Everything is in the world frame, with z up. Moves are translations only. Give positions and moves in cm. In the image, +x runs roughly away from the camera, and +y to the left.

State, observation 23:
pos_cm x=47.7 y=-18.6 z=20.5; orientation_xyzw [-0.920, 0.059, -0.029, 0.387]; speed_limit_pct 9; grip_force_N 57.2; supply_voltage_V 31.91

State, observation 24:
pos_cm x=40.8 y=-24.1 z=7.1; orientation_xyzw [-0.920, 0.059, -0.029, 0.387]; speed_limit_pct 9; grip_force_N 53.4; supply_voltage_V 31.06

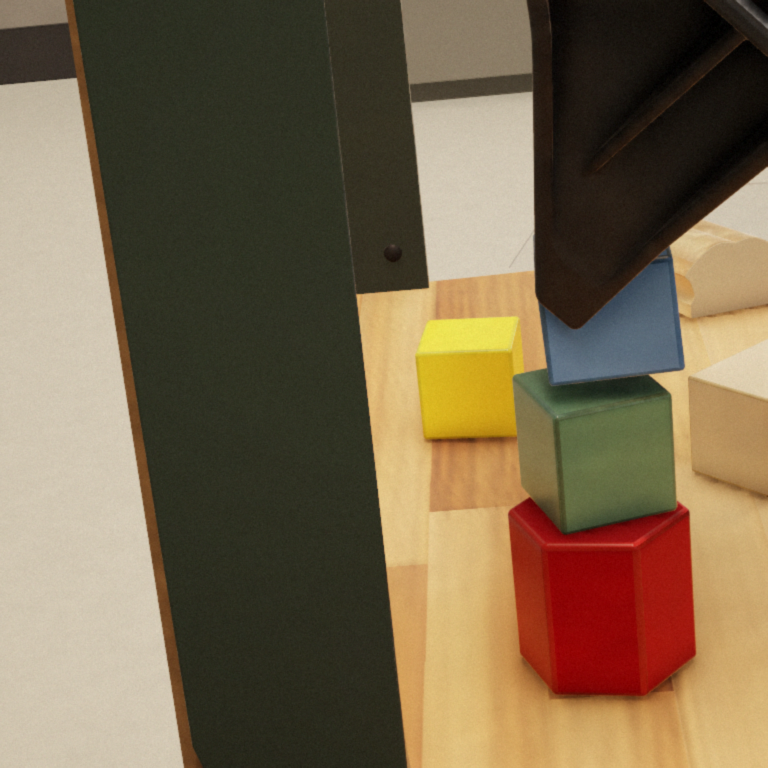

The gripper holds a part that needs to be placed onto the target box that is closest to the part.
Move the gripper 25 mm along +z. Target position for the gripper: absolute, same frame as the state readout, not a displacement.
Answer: x=40.8 y=-24.1 z=9.6
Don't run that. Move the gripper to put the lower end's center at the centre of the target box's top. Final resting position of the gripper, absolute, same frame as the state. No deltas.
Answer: x=40.7 y=-23.5 z=6.6
